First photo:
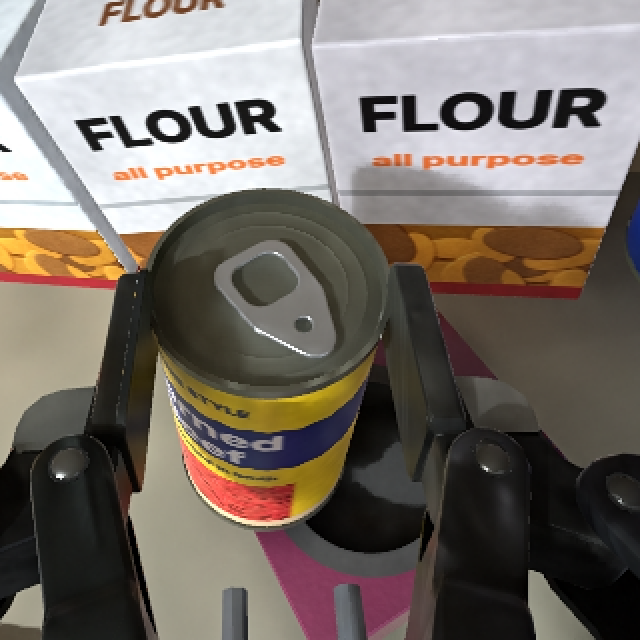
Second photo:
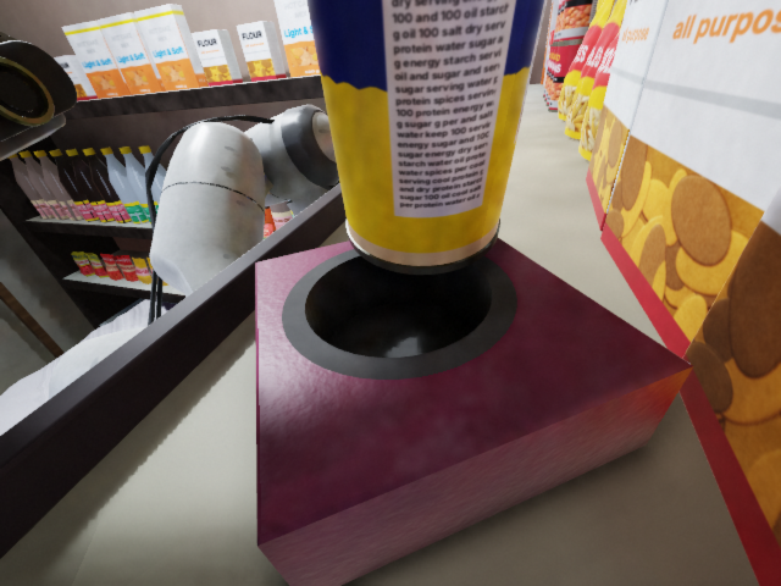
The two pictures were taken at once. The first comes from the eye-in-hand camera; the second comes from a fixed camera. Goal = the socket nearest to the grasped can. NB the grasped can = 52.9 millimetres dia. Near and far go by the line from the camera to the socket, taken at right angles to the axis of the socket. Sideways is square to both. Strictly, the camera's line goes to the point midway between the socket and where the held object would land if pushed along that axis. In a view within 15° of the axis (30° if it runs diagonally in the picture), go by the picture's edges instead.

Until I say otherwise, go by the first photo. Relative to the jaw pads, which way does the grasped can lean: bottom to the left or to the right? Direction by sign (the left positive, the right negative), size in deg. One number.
0
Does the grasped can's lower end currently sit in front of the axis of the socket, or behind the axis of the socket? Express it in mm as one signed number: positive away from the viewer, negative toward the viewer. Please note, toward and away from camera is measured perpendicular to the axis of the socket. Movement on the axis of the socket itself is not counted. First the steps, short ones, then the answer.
The first photo: bottom at (264, 444), socket at (365, 461)
The second photo: bottom at (421, 222), socket at (396, 290)
Let g be the gap along the axis, d the offset away from the first photo's camera, and s the offset to the right in the first photo
s ≈ -27.2 mm
In the first photo it looks 12.0 mm out along the axis: 0.28 g + 0.94 d + 0.21 s = 12.0
In the second photo it looks 23.2 mm out along the axis: 0.83 g + 0.11 d - 0.55 s = 23.2
Solving: g = 7.7 mm, d = 16.5 mm
So: 16.5
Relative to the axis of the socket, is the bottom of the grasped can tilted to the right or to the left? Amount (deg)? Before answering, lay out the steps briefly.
Bottom at (264, 444)
50 mm back along its center line: (265, 371)
If it were straight, that would be at (225, 385)
The difference has a component of 42.6 px to the right
At about 3.82 px/mm, that's 42.6 / 3.82 = 11.2 mm
Its top leans asin(11.2 / 50) = 13° that way, so its bottom points to the left
So: 13° left
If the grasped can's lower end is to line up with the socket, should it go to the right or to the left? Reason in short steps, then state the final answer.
Bottom at (264, 444), socket at (365, 461)
Gap along the axis ≈ 7.7 mm
Pushed straight in, it lands at (269, 451)
Its miss has a component of 83.2 px to the left
Scale that way ≈ 3.06 px/mm
Offset = 83.2 / 3.06 = 27.2 mm
So: Right
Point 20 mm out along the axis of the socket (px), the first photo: (360, 441)
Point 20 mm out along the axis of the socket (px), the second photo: (390, 227)
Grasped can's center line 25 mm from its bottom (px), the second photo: (422, 153)
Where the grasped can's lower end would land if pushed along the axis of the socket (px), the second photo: (422, 242)
